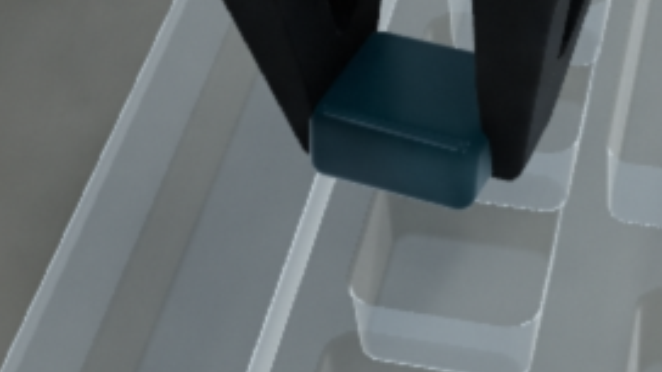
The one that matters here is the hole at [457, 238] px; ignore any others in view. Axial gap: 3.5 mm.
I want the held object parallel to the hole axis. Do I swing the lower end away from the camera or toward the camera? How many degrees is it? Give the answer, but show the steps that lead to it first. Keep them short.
Lower end at [417, 152]
10 mm back along its center line: [421, 82]
If it were straight, that would be at [415, 91]
The difference has a component of 9.8 px away from the camera
At about 5.93 px/mm, that's 9.8 / 5.93 = 1.7 mm
Its tail end leans asin(1.7 / 10) = 10° that way, so its lower end points toward the camera
=> away, 10°

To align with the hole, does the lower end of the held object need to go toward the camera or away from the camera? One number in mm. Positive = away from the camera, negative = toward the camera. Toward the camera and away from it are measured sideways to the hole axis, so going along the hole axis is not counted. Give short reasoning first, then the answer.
Lower end at [417, 152], hole at [457, 238]
Gap along the axis ≈ 3.5 mm
Pushed straight in, it lands at [417, 172]
Its miss has a component of 66.3 px away from the camera
Scale that way ≈ 6.14 px/mm
Offset = 66.3 / 6.14 = 10.8 mm
=> -10.8

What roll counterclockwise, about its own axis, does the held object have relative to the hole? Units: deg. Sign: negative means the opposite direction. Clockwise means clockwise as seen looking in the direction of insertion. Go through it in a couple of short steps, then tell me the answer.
Across its lower end, its midline runs from [339, 132] to [497, 172]
Matched to the hole, that would run from [335, 139] to [501, 165]
So it's rolled about 9° clockwise
=> -9

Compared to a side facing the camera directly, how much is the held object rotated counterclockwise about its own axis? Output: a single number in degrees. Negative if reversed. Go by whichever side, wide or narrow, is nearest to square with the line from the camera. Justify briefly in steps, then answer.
Across its lower end, its midline runs from [339, 132] to [497, 172]
Square to the camera, that would run from [332, 148] to [502, 156]
So it's rolled about 19° clockwise
=> -19

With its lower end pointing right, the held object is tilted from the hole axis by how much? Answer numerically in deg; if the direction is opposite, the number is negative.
-4

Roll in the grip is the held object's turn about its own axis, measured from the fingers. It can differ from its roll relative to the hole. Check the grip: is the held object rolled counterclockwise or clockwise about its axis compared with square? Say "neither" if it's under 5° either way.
neither

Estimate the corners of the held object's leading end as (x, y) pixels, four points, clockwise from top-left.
[371, 90], [525, 127], [468, 221], [305, 178]

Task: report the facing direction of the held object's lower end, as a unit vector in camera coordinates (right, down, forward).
[0.03, 0.77, 0.64]
